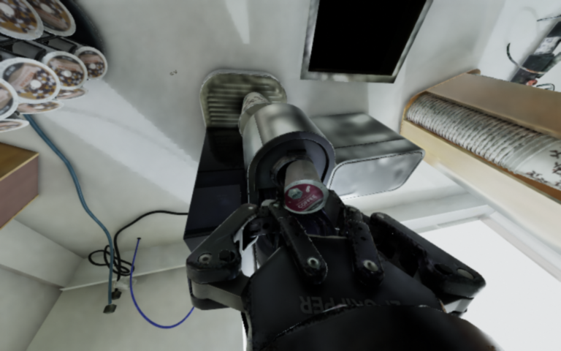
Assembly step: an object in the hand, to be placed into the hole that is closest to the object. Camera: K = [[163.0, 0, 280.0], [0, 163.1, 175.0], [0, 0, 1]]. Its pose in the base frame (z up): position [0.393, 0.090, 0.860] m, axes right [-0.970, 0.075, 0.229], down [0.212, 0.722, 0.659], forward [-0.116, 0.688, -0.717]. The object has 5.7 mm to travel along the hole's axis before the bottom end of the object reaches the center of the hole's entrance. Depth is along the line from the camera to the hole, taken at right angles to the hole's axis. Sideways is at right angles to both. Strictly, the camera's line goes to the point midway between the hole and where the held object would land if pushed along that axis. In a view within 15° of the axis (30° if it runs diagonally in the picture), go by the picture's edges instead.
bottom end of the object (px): (301, 172)
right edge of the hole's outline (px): (310, 167)
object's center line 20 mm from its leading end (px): (302, 182)
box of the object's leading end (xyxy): [286, 159, 316, 183]
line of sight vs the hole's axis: 46°
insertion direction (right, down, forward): [-0.23, -0.66, 0.72]
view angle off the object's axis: 37°
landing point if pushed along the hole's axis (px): (299, 169)
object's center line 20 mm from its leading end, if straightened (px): (306, 183)
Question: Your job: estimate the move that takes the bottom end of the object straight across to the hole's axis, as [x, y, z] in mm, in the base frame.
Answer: [7.6, 7.2, 0.0]
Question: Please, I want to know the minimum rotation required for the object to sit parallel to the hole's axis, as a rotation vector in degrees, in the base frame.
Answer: [-6, -14, 0]
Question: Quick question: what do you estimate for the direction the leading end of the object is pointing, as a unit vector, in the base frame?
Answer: [-0.24, 0.10, -0.97]
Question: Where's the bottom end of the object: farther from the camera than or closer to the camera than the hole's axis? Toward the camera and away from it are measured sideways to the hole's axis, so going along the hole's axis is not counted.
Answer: closer
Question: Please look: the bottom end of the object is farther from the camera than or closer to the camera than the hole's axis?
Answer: closer
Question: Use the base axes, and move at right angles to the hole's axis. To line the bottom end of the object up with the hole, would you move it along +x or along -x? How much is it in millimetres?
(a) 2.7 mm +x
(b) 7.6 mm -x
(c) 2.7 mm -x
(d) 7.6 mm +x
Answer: d
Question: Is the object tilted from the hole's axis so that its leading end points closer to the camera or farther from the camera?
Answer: farther
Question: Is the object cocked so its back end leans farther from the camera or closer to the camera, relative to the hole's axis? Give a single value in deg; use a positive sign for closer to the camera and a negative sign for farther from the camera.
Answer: 10
